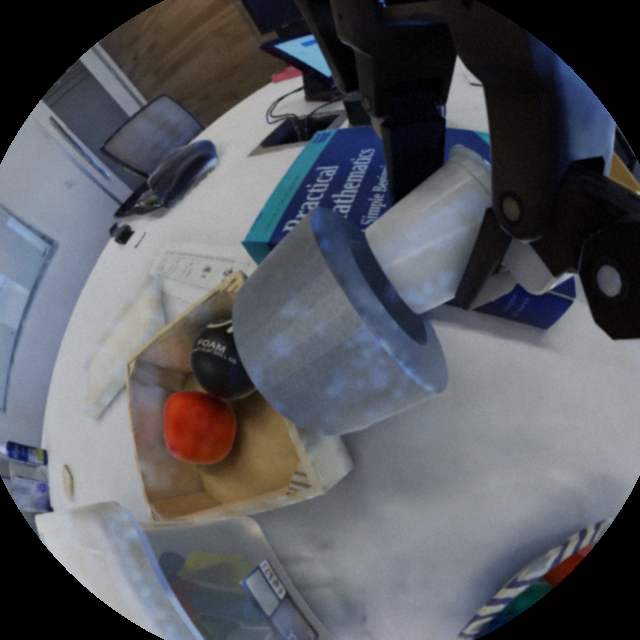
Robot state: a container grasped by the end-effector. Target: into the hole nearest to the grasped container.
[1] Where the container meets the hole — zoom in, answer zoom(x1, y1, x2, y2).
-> zoom(270, 150, 530, 410)
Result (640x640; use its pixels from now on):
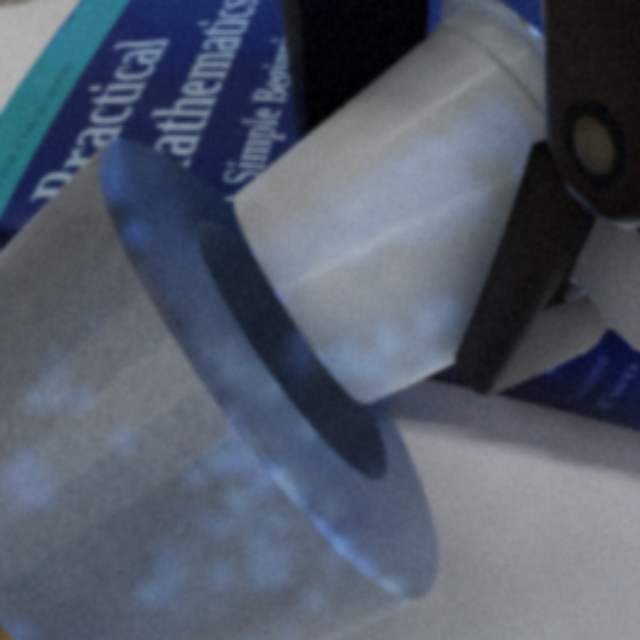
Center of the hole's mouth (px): [302, 343]
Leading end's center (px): [304, 298]
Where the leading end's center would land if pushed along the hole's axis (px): [284, 313]
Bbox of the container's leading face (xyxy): [229, 197, 367, 406]
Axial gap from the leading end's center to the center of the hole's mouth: 3.9 mm
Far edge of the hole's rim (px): [320, 325]
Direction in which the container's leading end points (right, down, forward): [-0.73, 0.47, 0.50]

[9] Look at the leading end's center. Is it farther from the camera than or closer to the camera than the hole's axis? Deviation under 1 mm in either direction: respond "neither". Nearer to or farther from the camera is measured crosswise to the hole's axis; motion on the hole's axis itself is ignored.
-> Farther

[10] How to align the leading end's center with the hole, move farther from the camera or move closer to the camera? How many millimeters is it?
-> Closer, 2.6 mm
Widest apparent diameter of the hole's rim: 313 px
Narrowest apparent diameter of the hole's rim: 69 px

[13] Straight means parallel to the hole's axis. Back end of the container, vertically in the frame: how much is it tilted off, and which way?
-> 4°, down

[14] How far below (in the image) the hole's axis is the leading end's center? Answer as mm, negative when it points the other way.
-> -5.4

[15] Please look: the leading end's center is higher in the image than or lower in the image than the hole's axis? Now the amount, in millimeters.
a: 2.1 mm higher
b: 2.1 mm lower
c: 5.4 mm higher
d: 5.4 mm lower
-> c
